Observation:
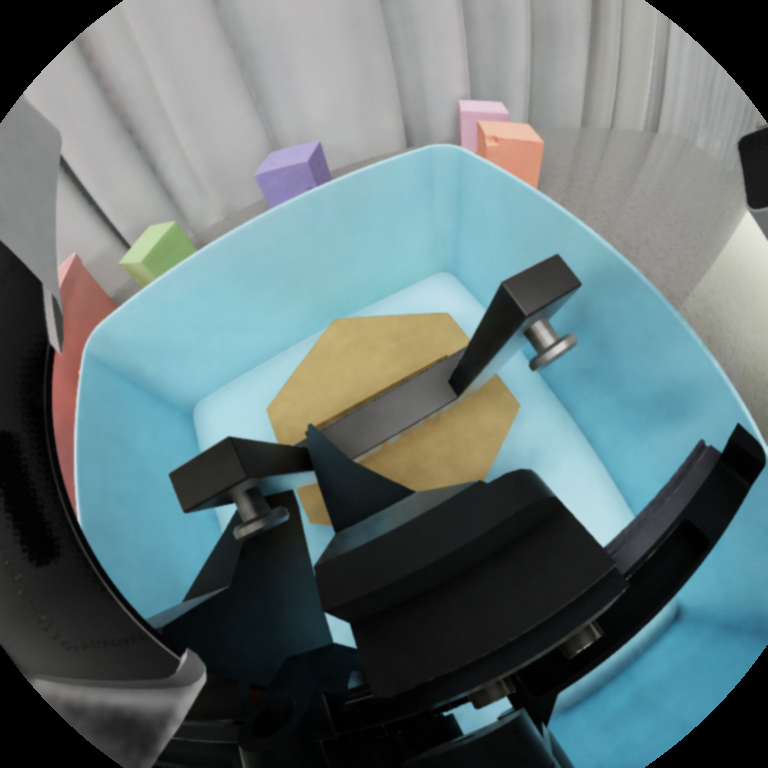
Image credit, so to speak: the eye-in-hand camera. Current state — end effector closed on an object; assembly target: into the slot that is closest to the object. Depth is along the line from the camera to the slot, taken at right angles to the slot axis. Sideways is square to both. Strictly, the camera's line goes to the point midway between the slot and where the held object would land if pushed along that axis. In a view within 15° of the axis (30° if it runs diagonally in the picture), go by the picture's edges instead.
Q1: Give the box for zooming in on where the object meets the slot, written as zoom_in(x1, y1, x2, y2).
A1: zoom_in(190, 130, 650, 590)
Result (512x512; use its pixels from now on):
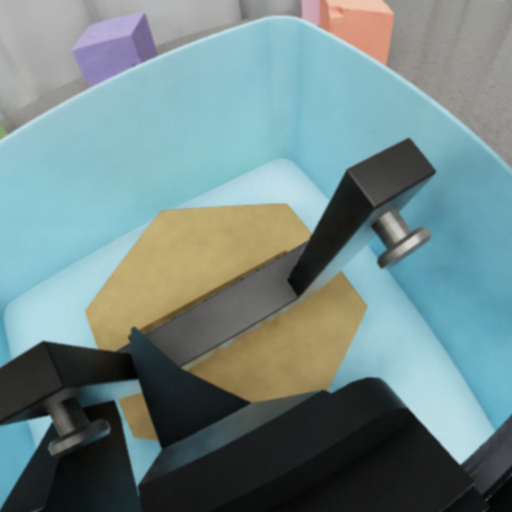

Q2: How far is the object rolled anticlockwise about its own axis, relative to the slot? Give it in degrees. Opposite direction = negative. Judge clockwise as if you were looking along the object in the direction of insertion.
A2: +1

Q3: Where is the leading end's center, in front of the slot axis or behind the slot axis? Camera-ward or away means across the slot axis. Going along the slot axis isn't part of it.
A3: in front

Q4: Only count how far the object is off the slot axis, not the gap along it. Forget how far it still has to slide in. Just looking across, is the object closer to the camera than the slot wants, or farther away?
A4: closer

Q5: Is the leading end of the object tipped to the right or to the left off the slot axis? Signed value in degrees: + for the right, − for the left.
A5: 0

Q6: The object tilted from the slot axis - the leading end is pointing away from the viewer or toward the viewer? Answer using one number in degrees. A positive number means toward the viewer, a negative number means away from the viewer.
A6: -14
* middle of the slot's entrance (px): (217, 310)
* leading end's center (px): (224, 327)
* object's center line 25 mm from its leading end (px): (222, 320)
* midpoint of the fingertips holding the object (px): (121, 357)
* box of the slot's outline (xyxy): [127, 249, 310, 374]
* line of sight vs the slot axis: 23°
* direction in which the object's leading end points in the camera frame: [0.06, 0.23, 0.97]
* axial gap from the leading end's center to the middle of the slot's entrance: 10.7 mm
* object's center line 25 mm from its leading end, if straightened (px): (215, 306)
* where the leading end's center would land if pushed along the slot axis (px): (227, 334)
